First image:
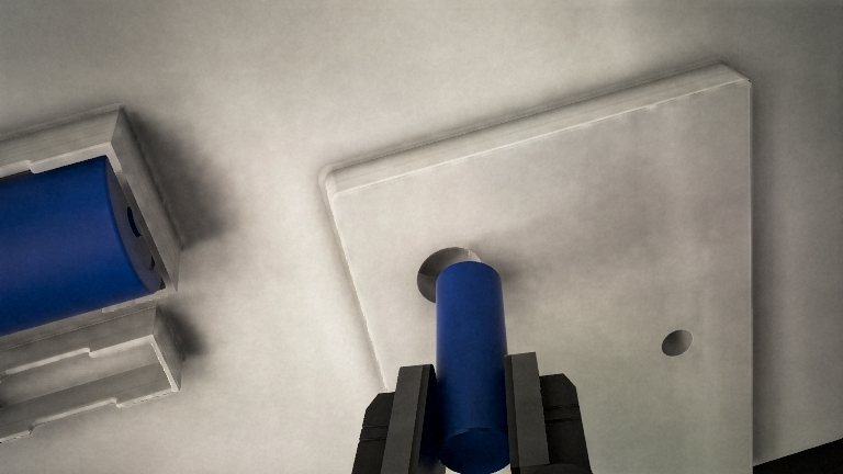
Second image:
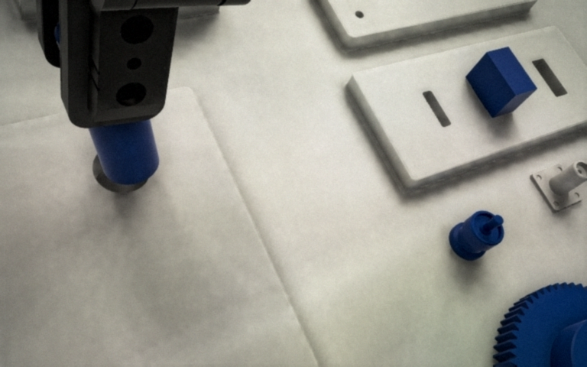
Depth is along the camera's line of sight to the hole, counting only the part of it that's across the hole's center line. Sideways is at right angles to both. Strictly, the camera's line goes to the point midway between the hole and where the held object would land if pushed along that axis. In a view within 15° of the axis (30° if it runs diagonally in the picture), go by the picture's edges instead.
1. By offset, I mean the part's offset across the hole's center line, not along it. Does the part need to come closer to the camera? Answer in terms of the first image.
No.
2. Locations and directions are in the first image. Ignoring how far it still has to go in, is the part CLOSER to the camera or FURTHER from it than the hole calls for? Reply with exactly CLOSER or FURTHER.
CLOSER
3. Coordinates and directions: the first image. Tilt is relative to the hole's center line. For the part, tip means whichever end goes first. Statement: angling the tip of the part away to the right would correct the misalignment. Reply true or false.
false
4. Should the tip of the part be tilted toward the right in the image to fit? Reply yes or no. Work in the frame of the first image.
no
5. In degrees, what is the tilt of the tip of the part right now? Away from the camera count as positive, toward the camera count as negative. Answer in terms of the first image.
-6°
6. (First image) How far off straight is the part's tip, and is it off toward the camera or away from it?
6°, toward the camera
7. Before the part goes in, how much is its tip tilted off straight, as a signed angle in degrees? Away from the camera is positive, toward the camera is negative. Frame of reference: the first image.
-6°
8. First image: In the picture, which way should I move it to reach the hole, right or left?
left
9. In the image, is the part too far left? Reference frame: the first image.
No
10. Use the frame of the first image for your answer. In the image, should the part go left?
Yes
